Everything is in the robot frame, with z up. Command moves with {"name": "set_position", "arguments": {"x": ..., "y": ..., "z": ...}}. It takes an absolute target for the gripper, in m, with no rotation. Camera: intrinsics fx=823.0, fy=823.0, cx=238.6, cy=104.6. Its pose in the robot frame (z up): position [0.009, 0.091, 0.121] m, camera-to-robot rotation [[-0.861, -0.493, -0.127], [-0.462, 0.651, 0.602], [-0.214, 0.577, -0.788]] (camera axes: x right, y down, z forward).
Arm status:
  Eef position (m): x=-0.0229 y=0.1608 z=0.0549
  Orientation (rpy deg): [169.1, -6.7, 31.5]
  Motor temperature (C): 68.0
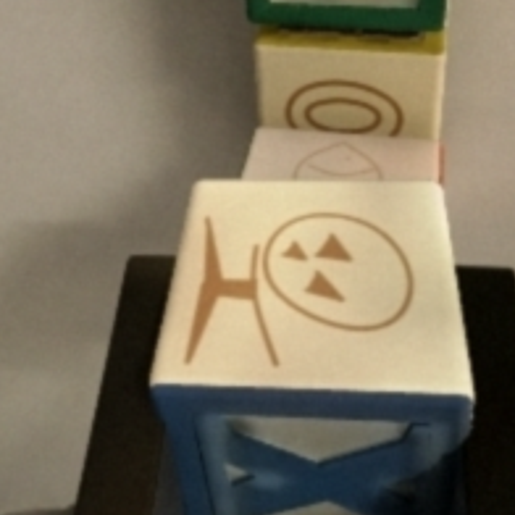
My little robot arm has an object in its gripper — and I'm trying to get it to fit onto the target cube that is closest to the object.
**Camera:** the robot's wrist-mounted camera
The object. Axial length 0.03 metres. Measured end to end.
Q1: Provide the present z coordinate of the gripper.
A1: 0.0549
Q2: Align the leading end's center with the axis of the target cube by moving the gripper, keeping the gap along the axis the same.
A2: {"name": "set_position", "arguments": {"x": -0.0202, "y": 0.1570, "z": 0.0549}}
